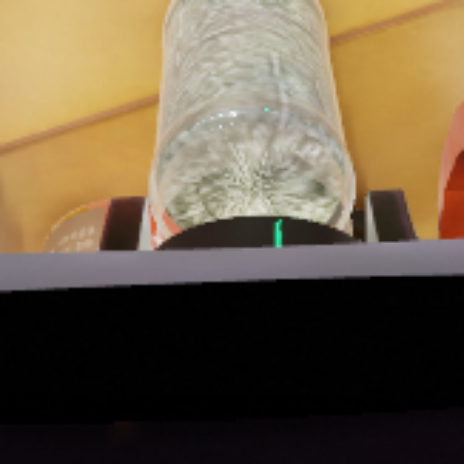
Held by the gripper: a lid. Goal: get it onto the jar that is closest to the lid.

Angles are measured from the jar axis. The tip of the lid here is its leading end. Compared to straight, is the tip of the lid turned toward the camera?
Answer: Yes
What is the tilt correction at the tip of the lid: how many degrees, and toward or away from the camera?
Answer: 15° away from the camera
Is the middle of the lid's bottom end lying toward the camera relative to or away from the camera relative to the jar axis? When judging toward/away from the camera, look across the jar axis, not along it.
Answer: toward
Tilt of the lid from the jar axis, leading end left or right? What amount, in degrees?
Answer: right, 1°
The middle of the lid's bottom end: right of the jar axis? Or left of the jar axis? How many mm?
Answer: right, 0.5 mm
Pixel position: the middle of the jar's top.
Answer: (252, 199)
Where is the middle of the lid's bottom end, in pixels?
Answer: (259, 284)
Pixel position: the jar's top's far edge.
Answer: (256, 275)
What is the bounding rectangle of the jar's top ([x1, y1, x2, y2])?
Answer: [149, 114, 353, 275]
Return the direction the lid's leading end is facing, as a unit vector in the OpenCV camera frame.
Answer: [-0.01, -0.75, 0.66]
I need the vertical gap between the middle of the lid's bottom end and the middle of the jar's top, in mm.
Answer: 31.3 mm
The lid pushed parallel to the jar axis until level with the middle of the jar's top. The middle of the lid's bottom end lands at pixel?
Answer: (253, 181)
